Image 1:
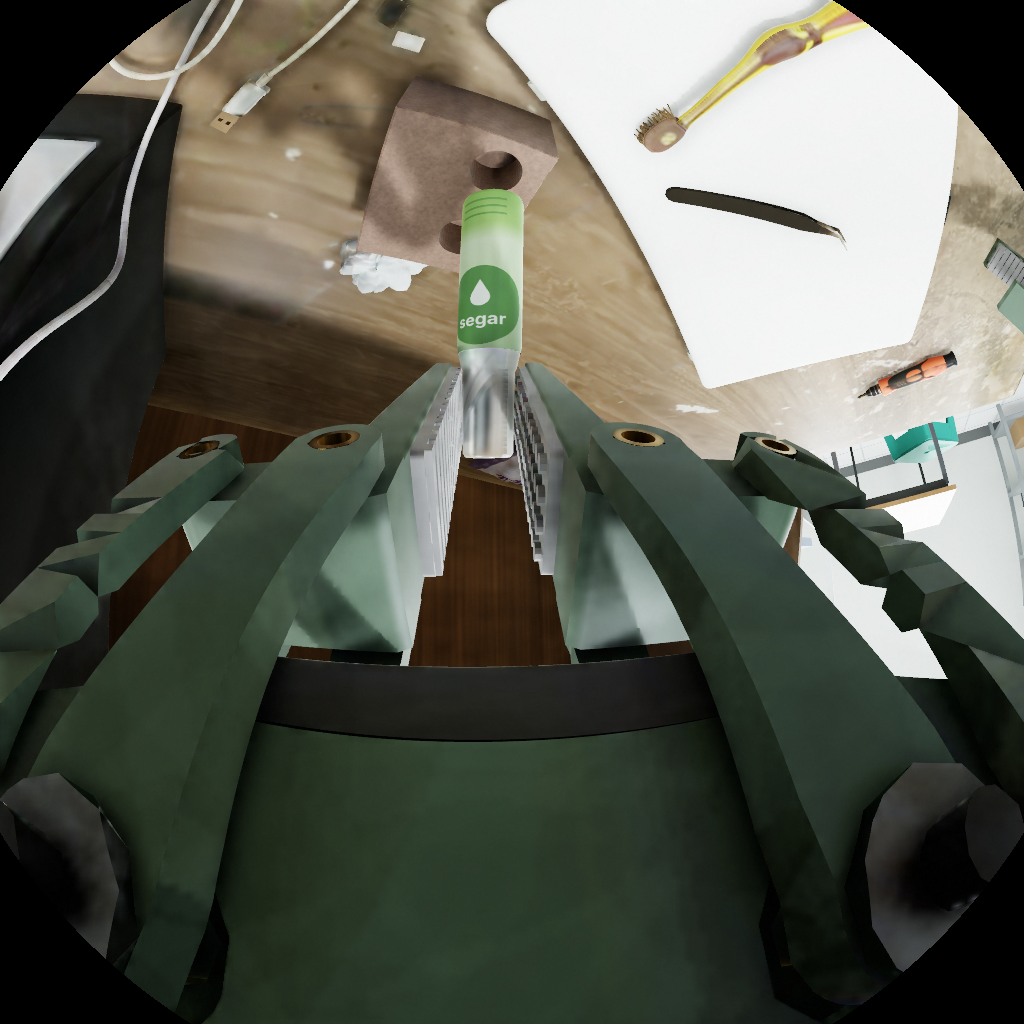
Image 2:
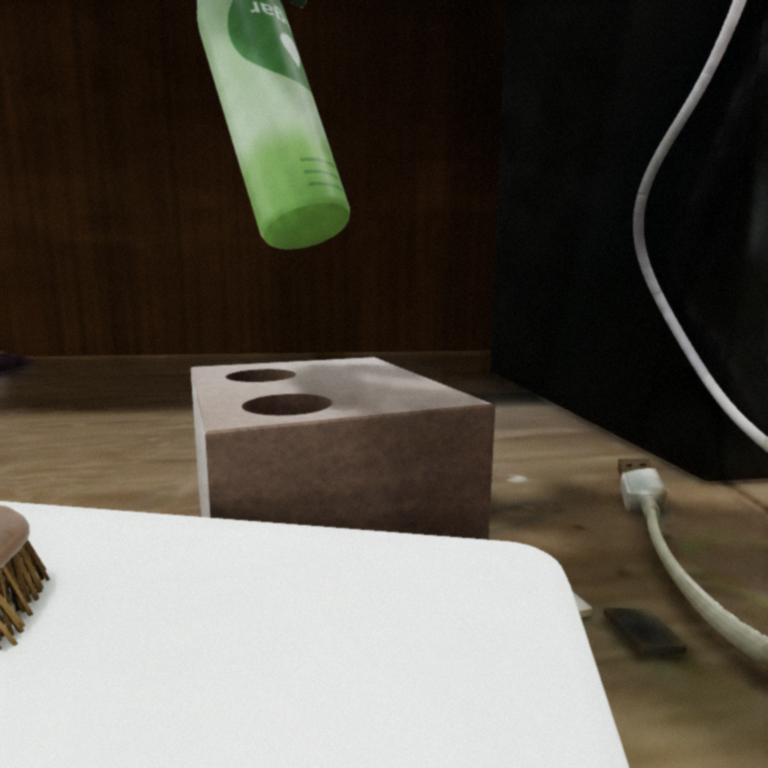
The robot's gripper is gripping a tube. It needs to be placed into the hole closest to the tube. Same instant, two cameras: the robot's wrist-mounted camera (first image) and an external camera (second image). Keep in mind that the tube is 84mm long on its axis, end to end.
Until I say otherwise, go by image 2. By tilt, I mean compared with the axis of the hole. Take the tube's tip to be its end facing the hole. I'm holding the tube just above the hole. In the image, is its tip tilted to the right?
Yes

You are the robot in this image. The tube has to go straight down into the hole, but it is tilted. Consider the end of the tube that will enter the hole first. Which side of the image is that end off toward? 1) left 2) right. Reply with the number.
2

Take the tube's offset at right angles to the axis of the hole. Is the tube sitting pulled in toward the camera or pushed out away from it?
Pulled in toward the camera, 7.0 mm.

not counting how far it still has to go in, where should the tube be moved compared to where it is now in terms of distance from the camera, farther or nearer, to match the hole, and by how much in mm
farther, 7.0 mm

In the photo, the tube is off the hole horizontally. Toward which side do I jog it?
The left side

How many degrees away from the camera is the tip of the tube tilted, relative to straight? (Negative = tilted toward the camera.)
-21°

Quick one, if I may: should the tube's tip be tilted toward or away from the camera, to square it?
Away

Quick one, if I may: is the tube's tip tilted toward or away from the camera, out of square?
Toward
